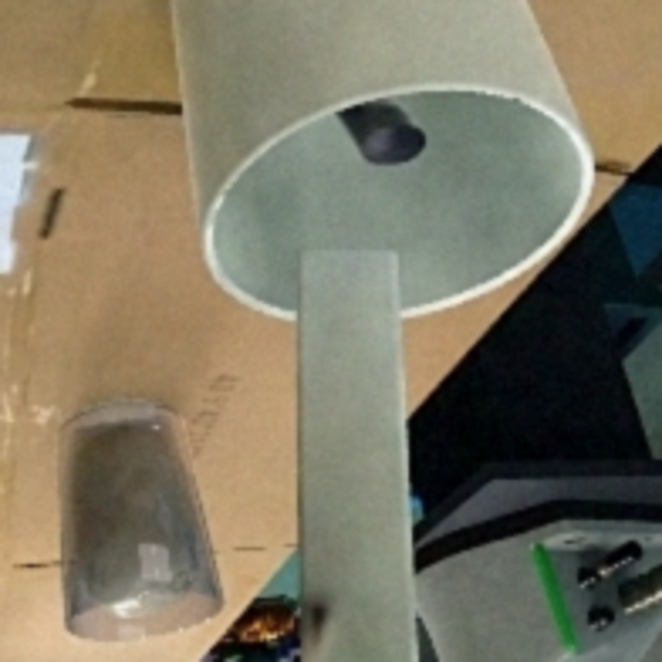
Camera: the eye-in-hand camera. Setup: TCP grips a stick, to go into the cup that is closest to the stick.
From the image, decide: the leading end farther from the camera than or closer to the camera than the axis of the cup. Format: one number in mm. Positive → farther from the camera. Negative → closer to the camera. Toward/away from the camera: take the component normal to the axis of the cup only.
-2.5

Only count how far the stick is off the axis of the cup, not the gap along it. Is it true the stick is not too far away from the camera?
Yes

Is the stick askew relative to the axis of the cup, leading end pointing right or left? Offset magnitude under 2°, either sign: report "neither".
right

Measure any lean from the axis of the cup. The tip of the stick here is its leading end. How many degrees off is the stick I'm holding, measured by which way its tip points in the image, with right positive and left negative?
10°
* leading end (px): [346, 253]
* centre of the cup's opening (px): [402, 222]
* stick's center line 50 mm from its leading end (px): [350, 483]
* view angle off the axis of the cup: 55°
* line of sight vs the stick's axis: 56°
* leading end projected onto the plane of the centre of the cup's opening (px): [341, 231]
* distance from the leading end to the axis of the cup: 12.8 mm
